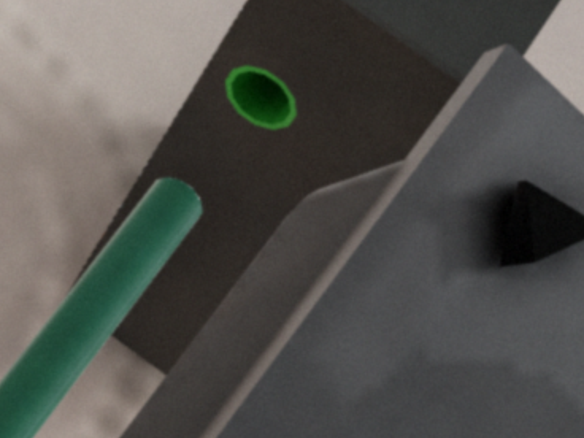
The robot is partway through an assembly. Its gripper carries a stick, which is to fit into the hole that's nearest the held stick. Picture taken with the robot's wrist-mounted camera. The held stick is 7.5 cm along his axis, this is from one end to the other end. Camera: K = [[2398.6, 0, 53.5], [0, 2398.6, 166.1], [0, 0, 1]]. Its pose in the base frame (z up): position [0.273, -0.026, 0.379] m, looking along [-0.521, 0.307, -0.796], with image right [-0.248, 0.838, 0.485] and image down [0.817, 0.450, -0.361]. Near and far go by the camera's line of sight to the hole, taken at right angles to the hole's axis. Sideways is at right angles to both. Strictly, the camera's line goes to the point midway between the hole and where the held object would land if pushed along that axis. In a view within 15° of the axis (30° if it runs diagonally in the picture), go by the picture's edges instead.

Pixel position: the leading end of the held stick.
[179, 196]

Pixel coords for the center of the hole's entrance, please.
[260, 97]

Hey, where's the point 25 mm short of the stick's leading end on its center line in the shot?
[31, 390]

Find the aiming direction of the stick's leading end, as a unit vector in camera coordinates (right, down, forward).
[0.52, -0.63, 0.58]

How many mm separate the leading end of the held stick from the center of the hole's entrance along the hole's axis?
16.9 mm

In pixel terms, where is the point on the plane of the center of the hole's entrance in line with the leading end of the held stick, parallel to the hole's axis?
[267, 81]

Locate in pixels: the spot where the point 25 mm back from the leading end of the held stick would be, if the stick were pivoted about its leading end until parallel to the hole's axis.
[32, 389]

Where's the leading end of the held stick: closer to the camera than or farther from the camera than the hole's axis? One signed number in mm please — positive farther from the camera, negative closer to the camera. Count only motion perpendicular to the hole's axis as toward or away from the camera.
-2.4

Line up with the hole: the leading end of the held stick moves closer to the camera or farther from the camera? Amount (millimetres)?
Farther, 2.4 mm

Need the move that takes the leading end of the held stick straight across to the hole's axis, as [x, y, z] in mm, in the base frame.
[0.3, 0.8, -2.3]

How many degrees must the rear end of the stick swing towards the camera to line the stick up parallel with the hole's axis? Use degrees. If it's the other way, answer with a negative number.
0.7

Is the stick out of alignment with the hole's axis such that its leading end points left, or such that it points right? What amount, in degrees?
0.0 deg

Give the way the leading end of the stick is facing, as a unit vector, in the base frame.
[-0.94, 0.33, 0.01]
